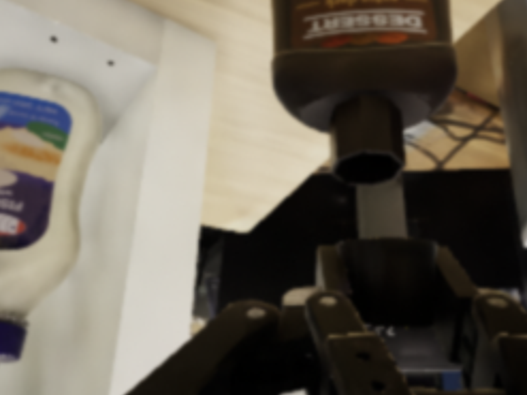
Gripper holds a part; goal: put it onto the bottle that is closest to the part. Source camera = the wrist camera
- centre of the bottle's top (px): [367, 169]
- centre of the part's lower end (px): [385, 244]
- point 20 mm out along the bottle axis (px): [370, 221]
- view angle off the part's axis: 83°
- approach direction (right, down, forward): [0.02, -0.91, 0.41]
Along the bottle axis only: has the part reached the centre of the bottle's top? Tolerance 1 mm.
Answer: no
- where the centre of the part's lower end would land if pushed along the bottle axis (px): [380, 168]
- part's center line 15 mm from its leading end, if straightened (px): [388, 288]
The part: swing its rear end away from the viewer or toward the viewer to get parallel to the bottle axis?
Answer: toward
